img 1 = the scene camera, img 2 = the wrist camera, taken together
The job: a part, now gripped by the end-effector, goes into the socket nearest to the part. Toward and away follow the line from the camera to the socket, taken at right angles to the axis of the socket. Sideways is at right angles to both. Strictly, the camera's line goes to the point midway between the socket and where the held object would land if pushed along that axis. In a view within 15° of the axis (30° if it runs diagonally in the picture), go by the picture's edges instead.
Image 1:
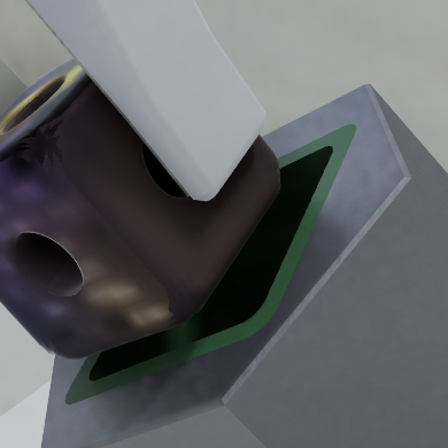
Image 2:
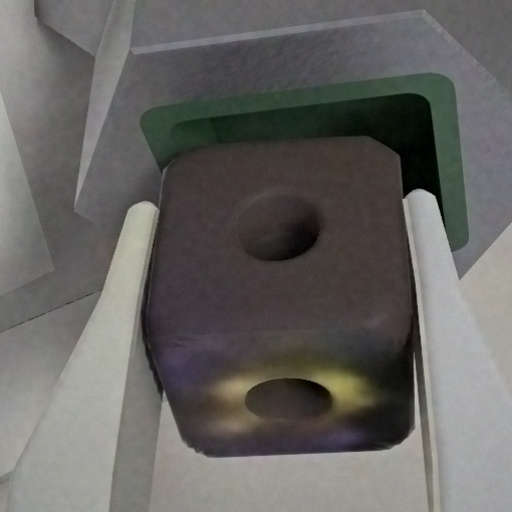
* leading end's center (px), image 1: [178, 273]
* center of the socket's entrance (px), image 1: [211, 261]
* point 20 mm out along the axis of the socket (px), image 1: [124, 170]
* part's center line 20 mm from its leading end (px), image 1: [95, 176]
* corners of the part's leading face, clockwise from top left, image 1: [164, 230], [298, 174], [197, 326], [59, 372]
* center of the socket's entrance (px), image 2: [316, 186]
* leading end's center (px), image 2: [290, 207]
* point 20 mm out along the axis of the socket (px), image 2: [319, 297]
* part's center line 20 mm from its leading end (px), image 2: [289, 314]
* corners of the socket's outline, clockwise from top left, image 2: [164, 123], [428, 90], [447, 240], [224, 264]
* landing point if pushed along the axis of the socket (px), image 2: [290, 198]
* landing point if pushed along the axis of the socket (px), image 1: [186, 280]
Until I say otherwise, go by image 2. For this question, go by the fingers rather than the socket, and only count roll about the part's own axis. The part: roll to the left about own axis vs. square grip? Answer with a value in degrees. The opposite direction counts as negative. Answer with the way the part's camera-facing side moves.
1
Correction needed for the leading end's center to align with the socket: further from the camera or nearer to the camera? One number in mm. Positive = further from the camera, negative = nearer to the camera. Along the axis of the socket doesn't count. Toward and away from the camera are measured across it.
-3.1
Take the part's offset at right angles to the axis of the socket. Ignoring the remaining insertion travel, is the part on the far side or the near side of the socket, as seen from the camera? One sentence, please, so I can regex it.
It is on the far side.
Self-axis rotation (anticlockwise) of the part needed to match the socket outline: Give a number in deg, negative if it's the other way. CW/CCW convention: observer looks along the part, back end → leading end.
5
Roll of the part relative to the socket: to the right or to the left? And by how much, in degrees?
5° right
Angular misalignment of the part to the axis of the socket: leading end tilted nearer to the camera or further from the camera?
further
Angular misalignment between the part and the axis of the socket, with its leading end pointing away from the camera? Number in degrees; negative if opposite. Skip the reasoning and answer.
4
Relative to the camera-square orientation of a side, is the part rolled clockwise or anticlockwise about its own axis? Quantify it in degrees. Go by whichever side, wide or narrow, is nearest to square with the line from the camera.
6° anticlockwise
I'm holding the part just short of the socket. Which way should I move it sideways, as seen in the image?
Right.
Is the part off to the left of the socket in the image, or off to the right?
It's off to the left.
